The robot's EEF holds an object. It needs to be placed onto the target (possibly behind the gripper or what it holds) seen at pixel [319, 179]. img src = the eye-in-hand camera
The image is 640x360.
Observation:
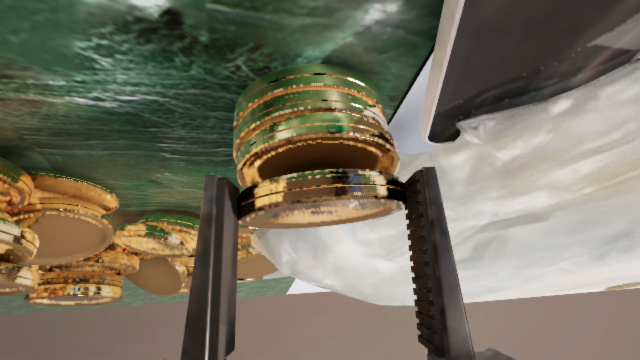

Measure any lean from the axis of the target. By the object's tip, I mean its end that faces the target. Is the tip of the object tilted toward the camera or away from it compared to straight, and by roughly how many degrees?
Toward the camera, 10°

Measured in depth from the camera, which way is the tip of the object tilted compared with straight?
Toward the camera

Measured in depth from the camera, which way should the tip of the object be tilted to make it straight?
Away from the camera
